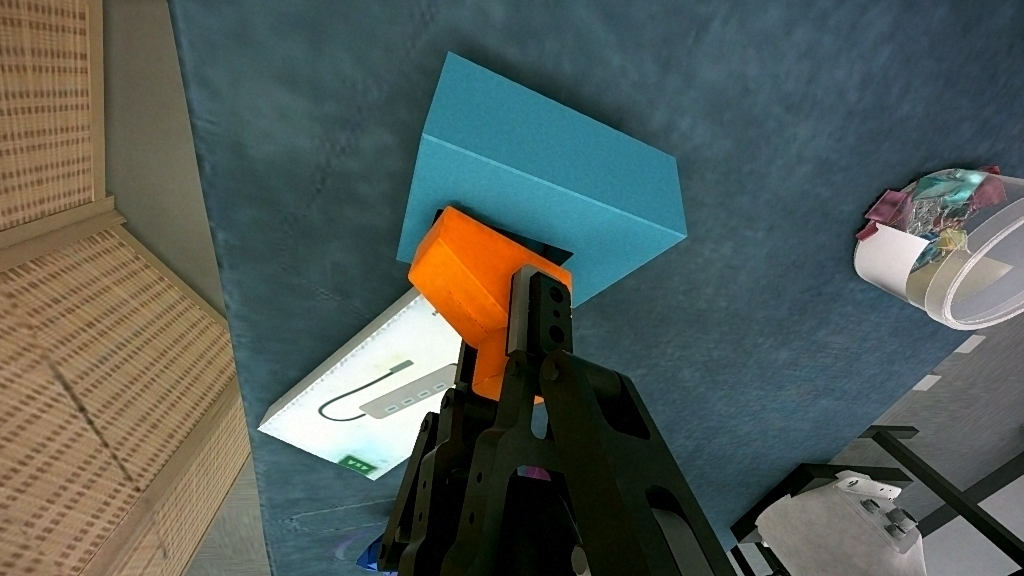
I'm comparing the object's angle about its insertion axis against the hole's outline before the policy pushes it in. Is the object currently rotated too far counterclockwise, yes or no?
No.

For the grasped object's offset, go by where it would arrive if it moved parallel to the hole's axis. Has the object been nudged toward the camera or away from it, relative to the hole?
Toward it

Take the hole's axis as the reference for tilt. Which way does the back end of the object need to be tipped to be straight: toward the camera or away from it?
The back end needs to be tipped away from the camera.

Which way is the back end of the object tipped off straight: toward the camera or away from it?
The back end is tipped toward the camera.

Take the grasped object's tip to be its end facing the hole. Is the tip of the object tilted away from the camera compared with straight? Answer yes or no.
yes
